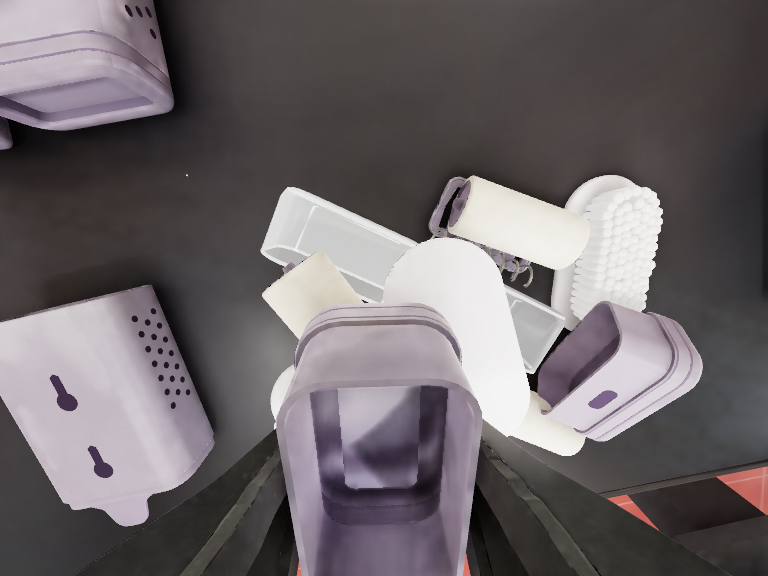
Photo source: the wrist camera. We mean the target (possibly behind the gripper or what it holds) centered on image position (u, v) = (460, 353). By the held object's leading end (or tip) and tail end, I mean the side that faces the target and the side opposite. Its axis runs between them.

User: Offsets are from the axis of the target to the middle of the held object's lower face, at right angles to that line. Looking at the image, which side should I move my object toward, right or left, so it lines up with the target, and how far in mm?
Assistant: Right, 32.9 mm
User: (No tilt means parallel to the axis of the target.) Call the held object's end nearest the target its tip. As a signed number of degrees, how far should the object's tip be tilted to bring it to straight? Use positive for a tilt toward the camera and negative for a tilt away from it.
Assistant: -7°
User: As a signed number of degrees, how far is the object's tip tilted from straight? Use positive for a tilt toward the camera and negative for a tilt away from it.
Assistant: +7°
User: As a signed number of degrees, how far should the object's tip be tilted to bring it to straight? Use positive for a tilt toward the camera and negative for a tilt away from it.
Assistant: -7°
